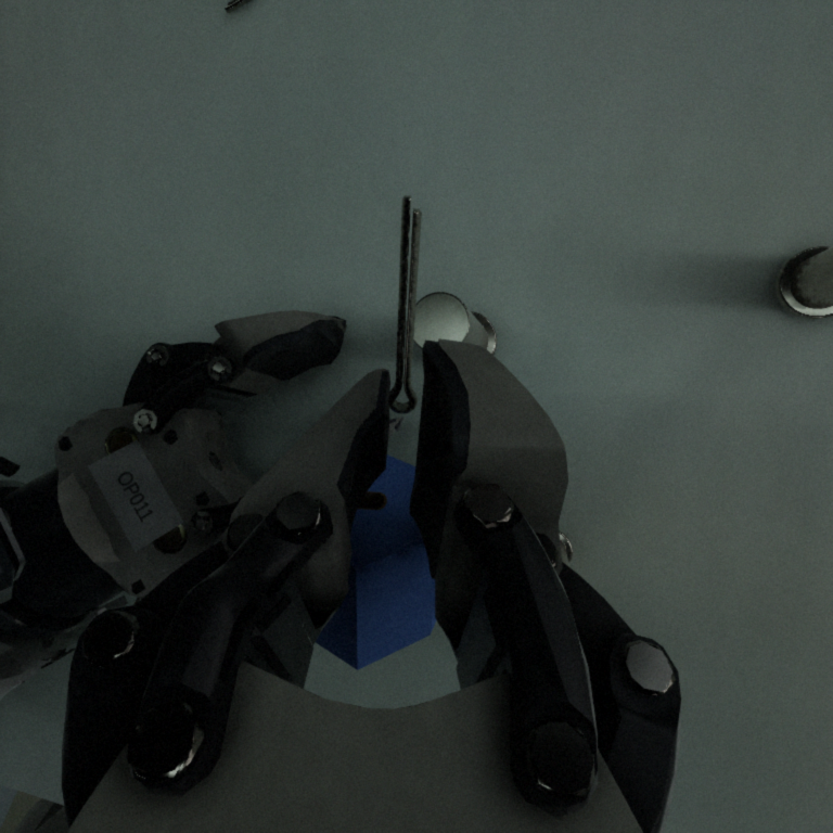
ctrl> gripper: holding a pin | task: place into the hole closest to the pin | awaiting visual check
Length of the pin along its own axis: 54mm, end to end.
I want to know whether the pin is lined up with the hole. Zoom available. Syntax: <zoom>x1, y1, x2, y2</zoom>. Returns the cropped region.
<zoom>210, 300, 500, 590</zoom>
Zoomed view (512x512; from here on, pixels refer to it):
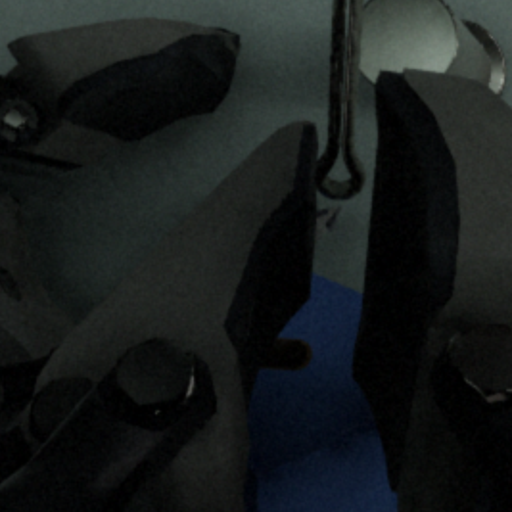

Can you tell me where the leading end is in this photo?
(338, 197)

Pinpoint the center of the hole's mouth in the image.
(275, 353)

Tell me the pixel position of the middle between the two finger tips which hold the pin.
(341, 138)

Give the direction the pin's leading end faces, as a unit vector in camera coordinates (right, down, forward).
[-0.06, 0.79, 0.60]

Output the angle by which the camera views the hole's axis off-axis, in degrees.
47 degrees

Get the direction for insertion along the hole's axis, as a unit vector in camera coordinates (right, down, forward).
[-0.06, 0.83, 0.55]

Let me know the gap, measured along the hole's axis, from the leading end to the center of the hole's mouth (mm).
31.9 mm

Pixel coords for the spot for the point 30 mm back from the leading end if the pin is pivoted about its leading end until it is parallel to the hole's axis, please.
(347, 6)

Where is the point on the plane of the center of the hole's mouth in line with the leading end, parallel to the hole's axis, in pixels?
(330, 354)

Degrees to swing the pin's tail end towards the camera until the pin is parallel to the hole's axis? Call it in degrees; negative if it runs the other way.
-4

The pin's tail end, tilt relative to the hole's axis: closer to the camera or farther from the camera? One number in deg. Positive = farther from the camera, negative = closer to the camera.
-4

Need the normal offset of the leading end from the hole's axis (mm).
9.3 mm
